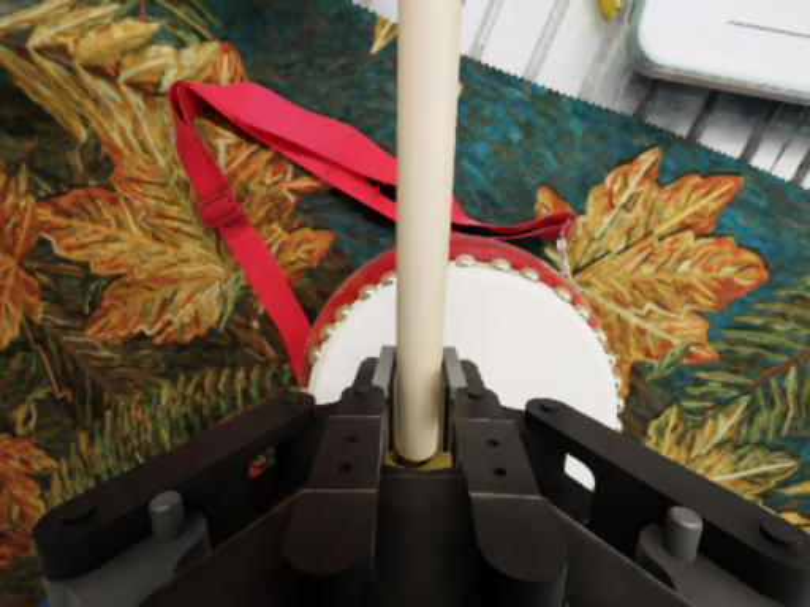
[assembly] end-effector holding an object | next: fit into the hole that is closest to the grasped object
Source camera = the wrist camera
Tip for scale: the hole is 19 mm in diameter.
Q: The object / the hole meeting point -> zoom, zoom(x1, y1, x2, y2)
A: zoom(280, 310, 510, 540)
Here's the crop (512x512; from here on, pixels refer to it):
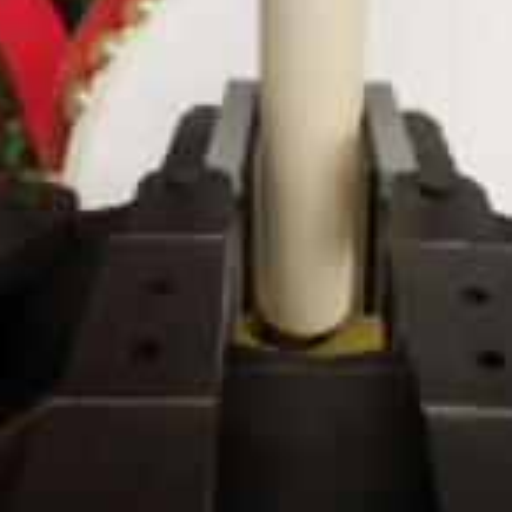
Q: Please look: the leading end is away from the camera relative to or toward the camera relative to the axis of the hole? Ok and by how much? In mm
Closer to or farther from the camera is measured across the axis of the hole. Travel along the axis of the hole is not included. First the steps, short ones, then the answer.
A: Leading end at [304, 307], hole at [292, 302]
Gap along the axis ≈ 3.5 mm
Pushed straight in, it lands at [303, 320]
Its miss has a component of 18.1 px toward the camera
Scale that way ≈ 4.98 px/mm
Offset = 18.1 / 4.98 = 3.6 mm
Answer: toward, 3.6 mm
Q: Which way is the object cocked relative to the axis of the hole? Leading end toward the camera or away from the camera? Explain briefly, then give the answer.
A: Leading end at [304, 307]
30 mm back along its center line: [309, 151]
If it were straight, that would be at [304, 180]
The difference has a component of 32.2 px away from the camera
At about 4.72 px/mm, that's 32.2 / 4.72 = 6.8 mm
Its back end leans asin(6.8 / 30) = 13° that way, so its leading end points toward the camera
Answer: toward
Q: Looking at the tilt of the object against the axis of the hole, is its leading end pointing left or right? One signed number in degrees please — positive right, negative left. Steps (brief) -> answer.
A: Leading end at [304, 307]
30 mm back along its center line: [309, 151]
If it were straight, that would be at [304, 180]
The difference has a component of 4.6 px right
At about 6.61 px/mm, that's 4.6 / 6.61 = 0.7 mm
Its back end leans asin(0.7 / 30) = 1° that way, so its leading end points left
Answer: -1
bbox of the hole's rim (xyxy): [237, 258, 347, 351]
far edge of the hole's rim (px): [292, 258]
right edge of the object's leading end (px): [349, 308]
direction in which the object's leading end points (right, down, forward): [-0.02, 0.94, 0.35]
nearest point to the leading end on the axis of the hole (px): [292, 289]
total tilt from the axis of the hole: 13°
